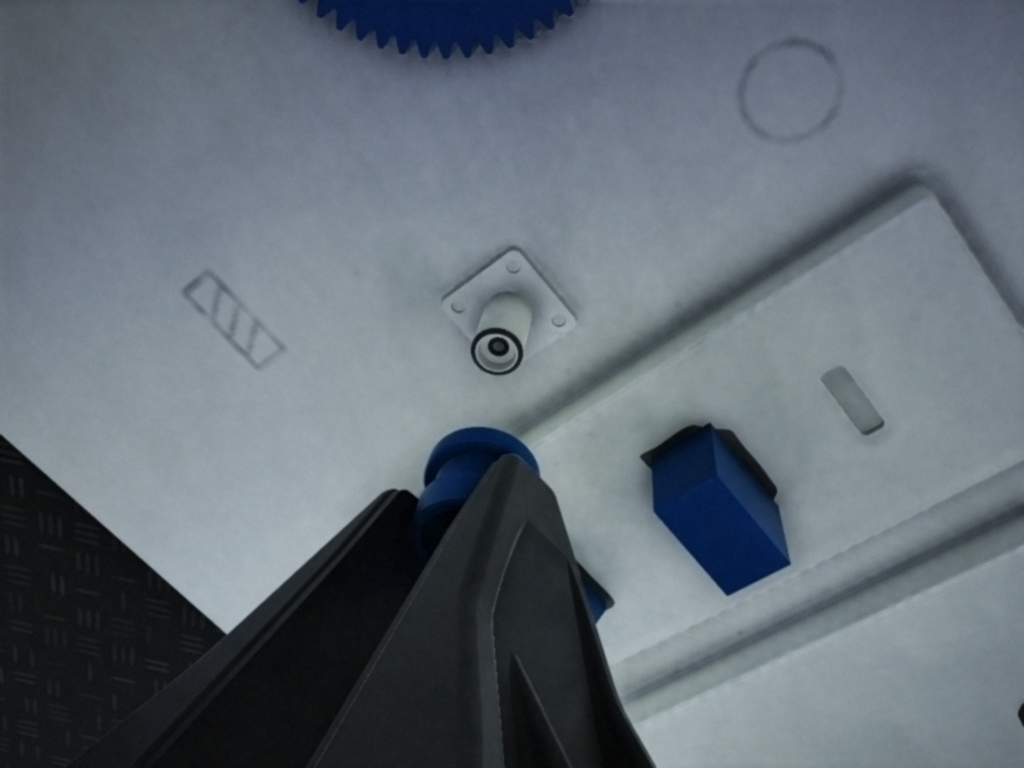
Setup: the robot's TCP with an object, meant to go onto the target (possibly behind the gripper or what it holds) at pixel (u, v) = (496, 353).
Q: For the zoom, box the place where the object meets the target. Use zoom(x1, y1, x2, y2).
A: zoom(350, 250, 650, 550)
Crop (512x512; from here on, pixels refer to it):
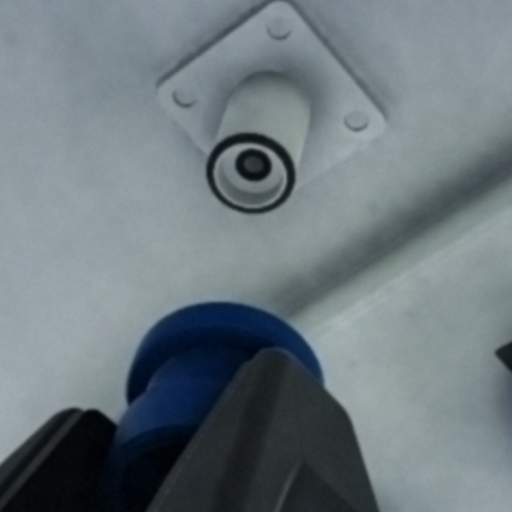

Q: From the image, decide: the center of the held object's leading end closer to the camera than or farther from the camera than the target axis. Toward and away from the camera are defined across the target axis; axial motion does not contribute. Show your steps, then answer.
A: Leading end at (228, 380), target at (250, 176)
Gap along the axis ≈ 35.0 mm
Pushed straight on, it lands at (283, 170)
Its miss has a component of 14.7 px closer to the camera
Scale that way ≈ 9.48 px/mm
Offset = 14.7 / 9.48 = 1.6 mm
=> Closer

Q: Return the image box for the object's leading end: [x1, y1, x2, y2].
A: [132, 298, 325, 459]

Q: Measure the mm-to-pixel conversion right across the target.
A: 10.7

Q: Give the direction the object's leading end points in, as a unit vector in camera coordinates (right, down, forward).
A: [0.13, -0.49, 0.86]
